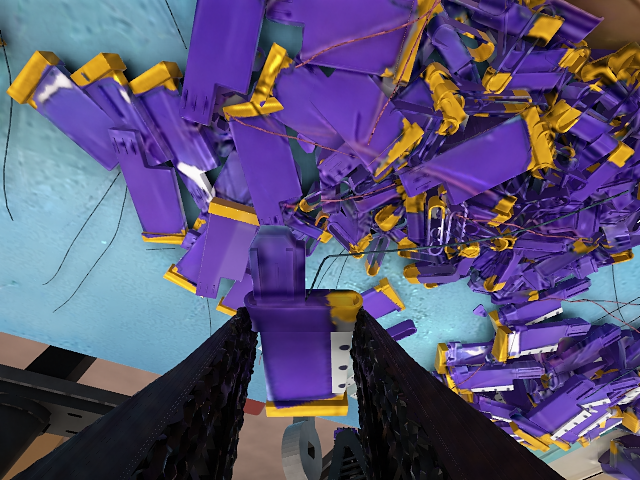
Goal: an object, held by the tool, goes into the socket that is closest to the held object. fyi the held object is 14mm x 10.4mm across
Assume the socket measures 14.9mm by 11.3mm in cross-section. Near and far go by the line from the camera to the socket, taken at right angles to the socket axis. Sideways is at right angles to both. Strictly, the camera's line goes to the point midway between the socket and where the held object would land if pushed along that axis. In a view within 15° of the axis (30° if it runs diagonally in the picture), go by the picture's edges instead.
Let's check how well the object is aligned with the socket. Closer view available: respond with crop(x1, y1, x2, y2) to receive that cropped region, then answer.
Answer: crop(260, 380, 360, 480)
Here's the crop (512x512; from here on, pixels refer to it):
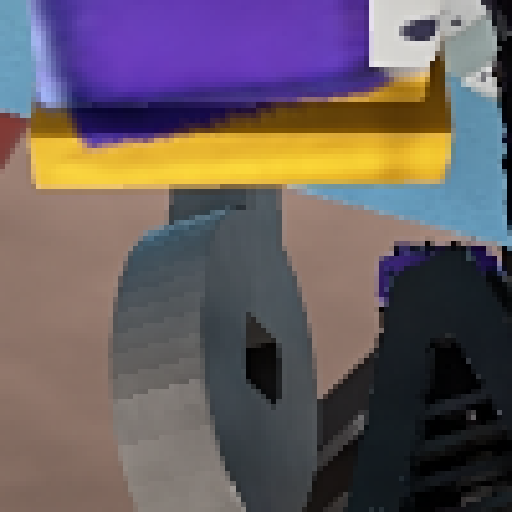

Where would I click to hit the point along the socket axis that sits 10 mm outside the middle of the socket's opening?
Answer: [308, 348]

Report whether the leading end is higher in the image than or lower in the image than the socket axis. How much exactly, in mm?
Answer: higher, 6.5 mm

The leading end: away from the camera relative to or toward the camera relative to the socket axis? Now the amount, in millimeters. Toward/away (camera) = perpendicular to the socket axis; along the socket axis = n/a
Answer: Hard to tell from this view: somewhere between 1.0 mm toward and 9.0 mm away. A closer look or another angle would help.

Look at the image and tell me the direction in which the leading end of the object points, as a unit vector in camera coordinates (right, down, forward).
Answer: [-0.95, 0.16, 0.26]

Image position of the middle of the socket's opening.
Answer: [262, 359]

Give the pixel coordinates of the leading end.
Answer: [382, 286]

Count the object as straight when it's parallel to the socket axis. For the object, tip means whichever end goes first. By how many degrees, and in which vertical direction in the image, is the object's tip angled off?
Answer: 13° up

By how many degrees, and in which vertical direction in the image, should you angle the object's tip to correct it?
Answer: 13° down

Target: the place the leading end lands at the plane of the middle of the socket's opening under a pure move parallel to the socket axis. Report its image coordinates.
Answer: [263, 317]
